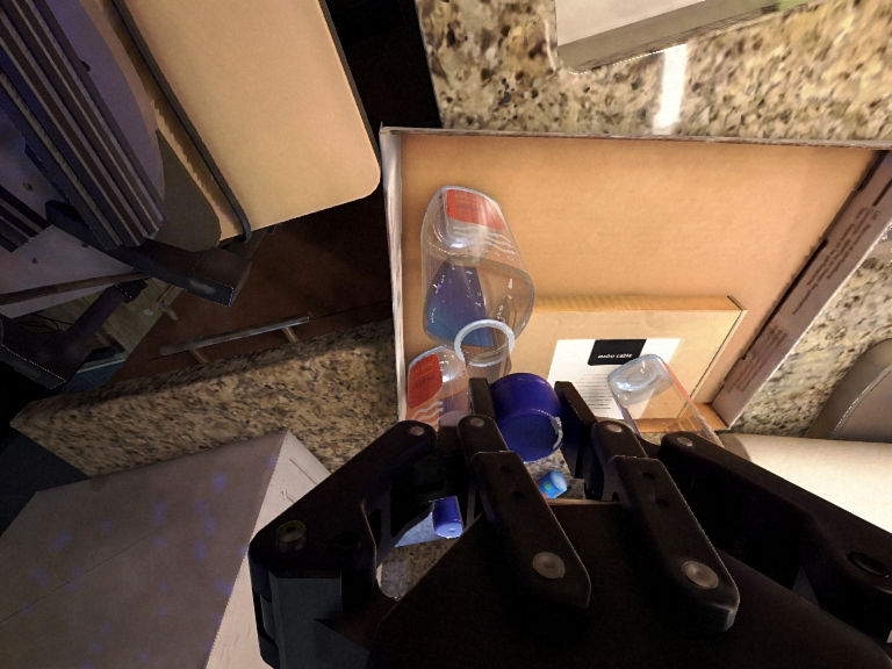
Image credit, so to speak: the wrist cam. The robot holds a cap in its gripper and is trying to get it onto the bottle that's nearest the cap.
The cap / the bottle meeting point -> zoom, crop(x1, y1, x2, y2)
crop(410, 250, 640, 480)
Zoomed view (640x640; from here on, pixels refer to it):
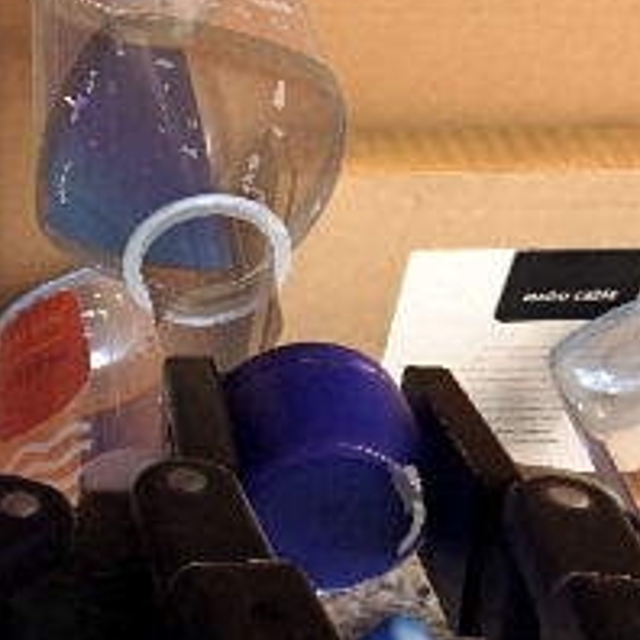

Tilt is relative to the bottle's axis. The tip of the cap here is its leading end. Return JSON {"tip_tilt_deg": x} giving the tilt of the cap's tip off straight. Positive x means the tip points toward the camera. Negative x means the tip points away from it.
{"tip_tilt_deg": -9}

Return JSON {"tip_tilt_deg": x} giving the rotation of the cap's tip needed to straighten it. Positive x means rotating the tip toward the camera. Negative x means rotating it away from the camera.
{"tip_tilt_deg": 9}

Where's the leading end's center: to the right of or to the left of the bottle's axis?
right

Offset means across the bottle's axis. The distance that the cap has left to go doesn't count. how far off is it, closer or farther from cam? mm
closer, 15.8 mm
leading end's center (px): (302, 418)
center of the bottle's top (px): (220, 330)
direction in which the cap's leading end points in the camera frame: [0.00, -0.52, 0.85]
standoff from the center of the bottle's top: 36.9 mm
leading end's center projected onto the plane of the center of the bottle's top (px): (260, 256)
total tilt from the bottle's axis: 9°
